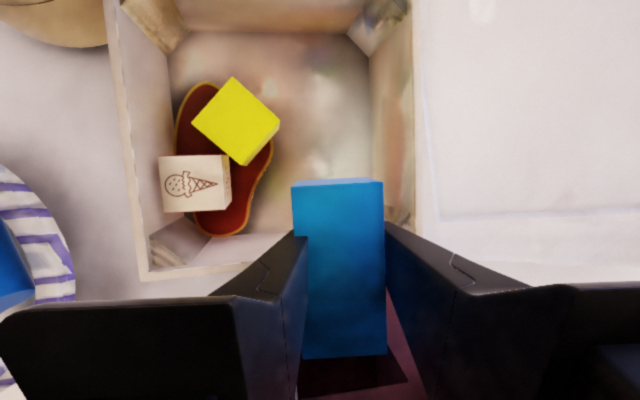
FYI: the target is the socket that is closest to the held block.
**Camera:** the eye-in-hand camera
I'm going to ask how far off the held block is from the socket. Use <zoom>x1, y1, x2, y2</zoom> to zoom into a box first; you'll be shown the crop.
<zoom>210, 50, 560, 400</zoom>
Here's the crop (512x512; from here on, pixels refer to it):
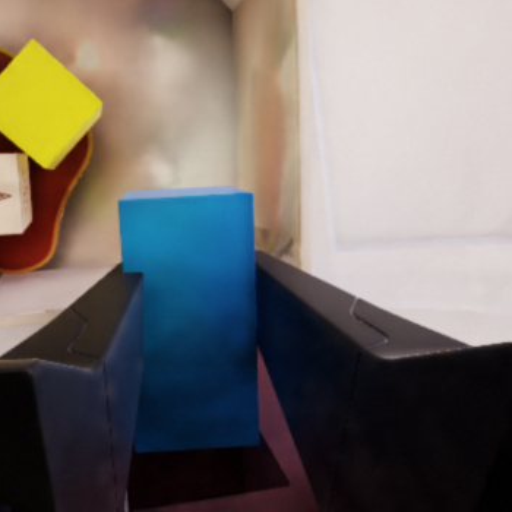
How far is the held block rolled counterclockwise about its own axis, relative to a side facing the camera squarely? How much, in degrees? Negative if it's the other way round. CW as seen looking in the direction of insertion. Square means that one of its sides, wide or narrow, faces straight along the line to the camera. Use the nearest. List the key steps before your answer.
Across its leading end, its midline runs from (137, 416) to (246, 409)
Square to the camera, that would run from (137, 414) to (246, 411)
So it's rolled about 4° counterclockwise
Answer: 4
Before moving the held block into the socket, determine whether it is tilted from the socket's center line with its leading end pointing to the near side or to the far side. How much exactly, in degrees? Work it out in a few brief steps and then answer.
If it were straight, the held block would be seen about 58° from end-on
It's seen about 57° from end-on
Its rear end leans 58 - 57 = 1° to the near side, so its leading end points to the far side
Answer: far side, 1°
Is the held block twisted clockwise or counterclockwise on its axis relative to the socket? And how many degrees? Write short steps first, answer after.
Across its leading end, its midline runs from (137, 416) to (246, 409)
Matched to the socket, that would run from (137, 419) to (244, 406)
So it's rolled about 6° clockwise
Answer: clockwise, 6°
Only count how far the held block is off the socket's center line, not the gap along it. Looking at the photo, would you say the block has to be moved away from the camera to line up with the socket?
No
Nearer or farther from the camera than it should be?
farther
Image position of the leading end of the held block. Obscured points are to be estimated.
(191, 413)
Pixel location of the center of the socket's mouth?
(193, 443)
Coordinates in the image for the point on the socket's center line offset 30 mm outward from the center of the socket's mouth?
(185, 323)
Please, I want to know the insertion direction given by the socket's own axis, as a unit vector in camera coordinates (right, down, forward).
[0.07, 0.99, 0.13]
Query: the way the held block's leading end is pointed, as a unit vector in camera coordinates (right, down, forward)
[0.05, 0.99, 0.13]
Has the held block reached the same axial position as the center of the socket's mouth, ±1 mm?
yes
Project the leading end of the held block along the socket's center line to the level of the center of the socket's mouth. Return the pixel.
(191, 415)
